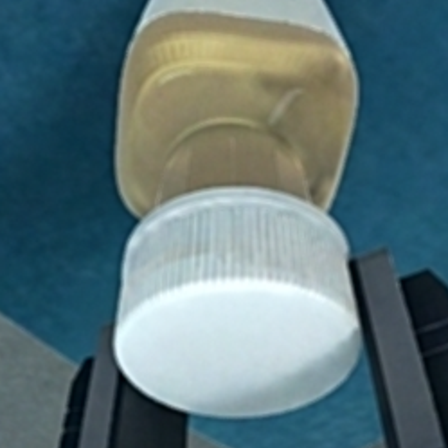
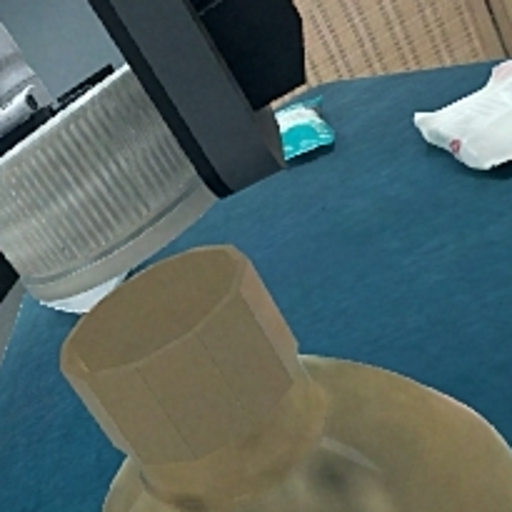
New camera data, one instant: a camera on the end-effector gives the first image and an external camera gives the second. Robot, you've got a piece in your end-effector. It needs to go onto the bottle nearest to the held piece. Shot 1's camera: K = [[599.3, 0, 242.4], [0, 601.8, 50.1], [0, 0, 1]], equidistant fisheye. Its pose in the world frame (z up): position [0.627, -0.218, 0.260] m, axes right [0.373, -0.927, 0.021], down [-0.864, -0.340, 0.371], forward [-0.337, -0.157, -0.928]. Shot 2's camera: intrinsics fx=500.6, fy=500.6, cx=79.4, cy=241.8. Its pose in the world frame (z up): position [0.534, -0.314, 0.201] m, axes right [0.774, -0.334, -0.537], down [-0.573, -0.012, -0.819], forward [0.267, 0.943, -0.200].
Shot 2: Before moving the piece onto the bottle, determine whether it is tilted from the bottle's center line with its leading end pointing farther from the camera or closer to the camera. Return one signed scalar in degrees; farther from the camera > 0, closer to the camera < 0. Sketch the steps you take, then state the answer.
If it were straight, the piece would be seen about 78° from end-on
It's seen about 75° from end-on
Its back end leans 78 - 75 = 3° closer to the camera, so its leading end points farther from the camera
So: 3
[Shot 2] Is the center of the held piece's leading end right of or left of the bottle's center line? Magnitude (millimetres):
Right, 4.7 mm
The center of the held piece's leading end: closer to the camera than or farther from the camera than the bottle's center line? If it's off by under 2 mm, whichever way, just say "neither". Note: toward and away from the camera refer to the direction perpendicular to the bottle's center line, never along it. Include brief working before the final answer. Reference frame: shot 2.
Shot 2: leading end at (130, 219), bottle at (147, 305)
Shot 1: leading end at (237, 272), bottle at (234, 253)
Let g be the gap along the axis, d the offset away from shot 2's camera, and s the offset to the right in shot 2
s ≈ 4.7 mm
In shot 2 it looks 12.4 mm out along the axis: 0.93 g + 0.37 d - 0.01 s = 12.4
In shot 1 it looks 3.3 mm out along the axis: 0.66 g - 0.51 d - 0.56 s = 3.3
Solving: g = 11.9 mm, d = 3.8 mm
So: Farther
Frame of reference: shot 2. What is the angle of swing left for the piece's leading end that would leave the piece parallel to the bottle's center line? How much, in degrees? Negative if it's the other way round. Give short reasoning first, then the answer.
Leading end at (130, 219)
10 mm back along its center line: (92, 166)
If it were straight, that would be at (95, 163)
The difference has a component of 4.0 px left
At about 6.76 px/mm, that's 4.0 / 6.76 = 0.6 mm
Its back end leans asin(0.6 / 10) = 3° that way, so its leading end points right
So: 3
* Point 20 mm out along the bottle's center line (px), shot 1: (235, 332)
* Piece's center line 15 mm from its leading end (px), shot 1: (238, 344)
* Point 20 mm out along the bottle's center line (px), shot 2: (76, 194)
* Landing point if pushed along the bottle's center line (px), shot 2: (169, 281)
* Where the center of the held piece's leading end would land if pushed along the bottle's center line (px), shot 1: (236, 228)
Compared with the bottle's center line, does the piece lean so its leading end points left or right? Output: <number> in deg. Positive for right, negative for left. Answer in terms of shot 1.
0
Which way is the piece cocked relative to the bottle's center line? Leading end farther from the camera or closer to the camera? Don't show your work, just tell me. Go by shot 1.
Closer
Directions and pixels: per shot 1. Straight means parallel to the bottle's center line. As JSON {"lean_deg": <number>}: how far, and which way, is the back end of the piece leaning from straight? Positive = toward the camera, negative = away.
{"lean_deg": -4}
